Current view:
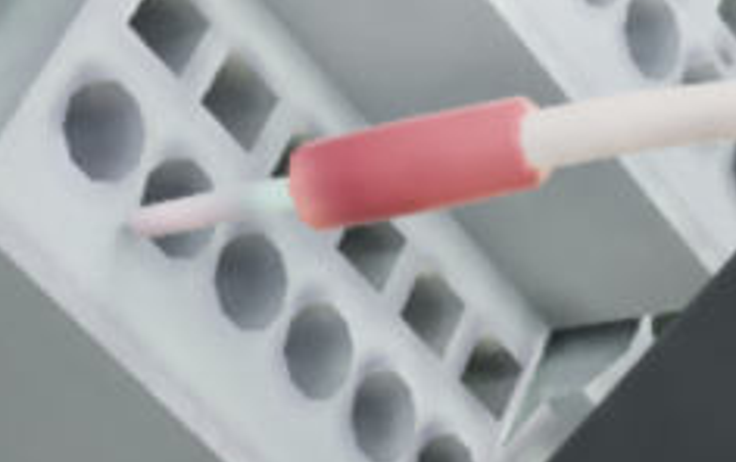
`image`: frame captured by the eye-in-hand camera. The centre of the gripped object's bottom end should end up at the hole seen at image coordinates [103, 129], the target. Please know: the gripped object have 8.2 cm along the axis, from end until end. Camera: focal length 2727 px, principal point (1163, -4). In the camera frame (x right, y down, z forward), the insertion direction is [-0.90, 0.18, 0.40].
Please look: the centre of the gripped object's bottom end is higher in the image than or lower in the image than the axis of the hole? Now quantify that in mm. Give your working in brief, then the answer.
Leading end at (138, 223), hole at (103, 129)
Gap along the axis ≈ 1.0 mm
Pushed straight in, it lands at (120, 227)
Its miss has a component of 98.8 px down in the image
Scale that way ≈ 23.74 px/mm
Offset = 98.8 / 23.74 = 4.2 mm
=> 4.2 mm lower
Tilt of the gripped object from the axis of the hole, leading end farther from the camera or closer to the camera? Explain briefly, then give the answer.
If it were straight, the gripped object would be seen about 45° from end-on
It's seen about 57° from end-on
Its back end leans 57 - 45 = 12° farther from the camera, so its leading end points closer to the camera
=> closer
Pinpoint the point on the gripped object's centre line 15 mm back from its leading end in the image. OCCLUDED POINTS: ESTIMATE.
(460, 159)
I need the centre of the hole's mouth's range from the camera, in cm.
12.4 cm
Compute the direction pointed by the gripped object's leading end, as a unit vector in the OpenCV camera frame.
[-0.96, 0.19, 0.21]
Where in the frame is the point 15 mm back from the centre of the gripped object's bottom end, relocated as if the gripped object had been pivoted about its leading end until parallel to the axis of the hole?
(419, 168)
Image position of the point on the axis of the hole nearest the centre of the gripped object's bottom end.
(121, 126)
